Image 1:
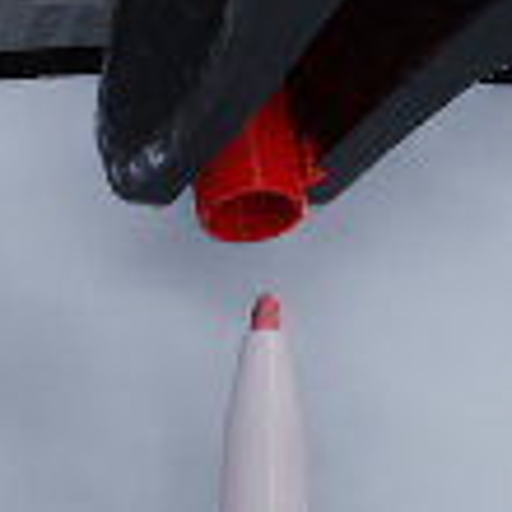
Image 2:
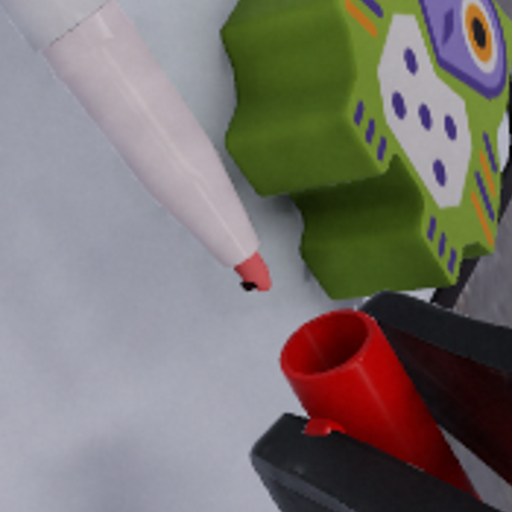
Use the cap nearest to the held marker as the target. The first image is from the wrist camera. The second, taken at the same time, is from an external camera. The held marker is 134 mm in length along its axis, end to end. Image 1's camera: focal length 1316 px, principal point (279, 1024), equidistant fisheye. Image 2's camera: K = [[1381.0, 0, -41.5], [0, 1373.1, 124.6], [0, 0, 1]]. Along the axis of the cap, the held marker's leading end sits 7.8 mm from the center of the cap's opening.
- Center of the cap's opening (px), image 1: (252, 216)
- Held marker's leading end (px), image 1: (266, 294)
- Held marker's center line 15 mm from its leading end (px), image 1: (263, 439)
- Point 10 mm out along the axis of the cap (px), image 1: (267, 300)
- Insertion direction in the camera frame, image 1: [-0.15, -0.99, -0.04]
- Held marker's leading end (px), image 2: (266, 290)
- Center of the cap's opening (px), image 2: (326, 343)
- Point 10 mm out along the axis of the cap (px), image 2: (281, 268)
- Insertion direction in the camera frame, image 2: [0.53, 0.79, 0.32]
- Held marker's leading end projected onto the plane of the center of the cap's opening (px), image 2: (301, 348)
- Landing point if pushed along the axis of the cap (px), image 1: (255, 230)

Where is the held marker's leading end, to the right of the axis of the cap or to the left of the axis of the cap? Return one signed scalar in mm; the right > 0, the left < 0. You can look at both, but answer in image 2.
-2

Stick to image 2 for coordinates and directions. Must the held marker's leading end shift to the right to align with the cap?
Yes

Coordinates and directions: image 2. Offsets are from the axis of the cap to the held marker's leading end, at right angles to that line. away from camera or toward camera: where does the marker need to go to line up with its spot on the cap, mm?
toward camera, 1 mm

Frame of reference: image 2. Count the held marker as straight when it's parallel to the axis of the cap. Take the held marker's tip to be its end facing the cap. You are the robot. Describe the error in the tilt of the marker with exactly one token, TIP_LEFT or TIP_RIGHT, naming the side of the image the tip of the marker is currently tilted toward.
TIP_RIGHT

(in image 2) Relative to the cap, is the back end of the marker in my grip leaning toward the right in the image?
No

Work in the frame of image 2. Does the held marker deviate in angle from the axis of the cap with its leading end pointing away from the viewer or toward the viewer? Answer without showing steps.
Toward

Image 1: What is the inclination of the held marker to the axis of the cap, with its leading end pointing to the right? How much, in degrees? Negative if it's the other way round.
11

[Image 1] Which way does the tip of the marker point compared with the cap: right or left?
Right
